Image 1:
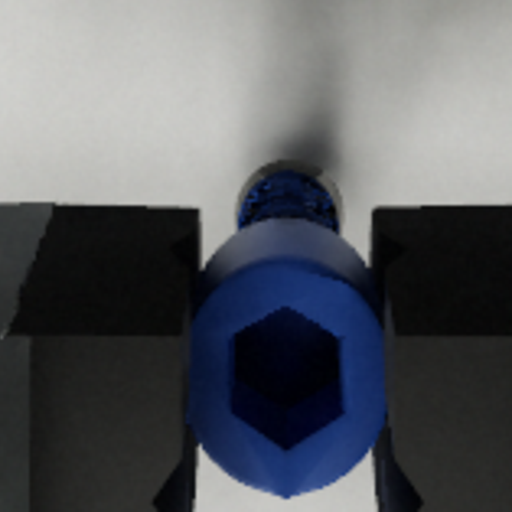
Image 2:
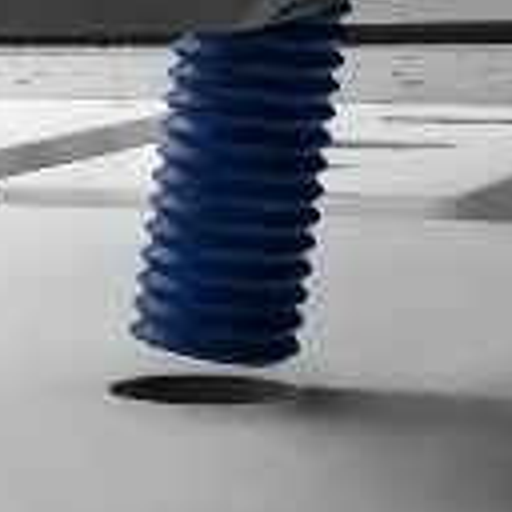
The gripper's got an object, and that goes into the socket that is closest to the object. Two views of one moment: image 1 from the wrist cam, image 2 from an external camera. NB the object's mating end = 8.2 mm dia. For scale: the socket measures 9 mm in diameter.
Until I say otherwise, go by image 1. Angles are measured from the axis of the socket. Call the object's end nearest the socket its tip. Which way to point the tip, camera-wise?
Toward the camera.

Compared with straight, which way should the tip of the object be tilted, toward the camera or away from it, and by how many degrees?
Toward the camera, 11.3°

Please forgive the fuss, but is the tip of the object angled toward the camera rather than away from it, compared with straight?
No
